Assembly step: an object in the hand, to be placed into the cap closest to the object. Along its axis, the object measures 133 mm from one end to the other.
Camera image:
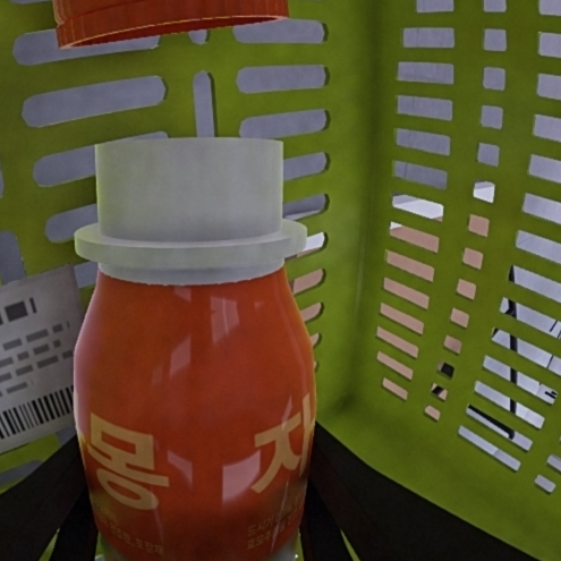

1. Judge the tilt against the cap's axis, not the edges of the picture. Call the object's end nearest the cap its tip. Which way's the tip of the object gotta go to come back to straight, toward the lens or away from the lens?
Toward
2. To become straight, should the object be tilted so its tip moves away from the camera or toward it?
It should be tilted so its tip moves toward the camera.
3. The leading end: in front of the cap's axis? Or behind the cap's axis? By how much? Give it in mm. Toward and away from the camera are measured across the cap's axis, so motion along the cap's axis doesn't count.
Unclear from this view: probably between 9.0 mm in front and 8.0 mm behind. I'd look again from closer, or from another side.
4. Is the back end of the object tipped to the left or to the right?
left
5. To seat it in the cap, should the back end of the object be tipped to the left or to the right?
right
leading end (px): [188, 142]
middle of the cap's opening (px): [173, 29]
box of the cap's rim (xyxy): [70, 16, 277, 46]
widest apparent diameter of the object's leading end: 187 px
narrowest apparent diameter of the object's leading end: 8 px
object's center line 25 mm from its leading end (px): [191, 275]
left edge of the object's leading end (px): [97, 146]
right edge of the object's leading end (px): [281, 142]
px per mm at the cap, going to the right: 5.8
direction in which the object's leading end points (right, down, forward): [-0.01, -0.96, -0.27]
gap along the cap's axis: 21.0 mm
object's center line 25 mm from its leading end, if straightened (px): [204, 262]
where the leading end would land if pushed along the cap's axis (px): [173, 29]
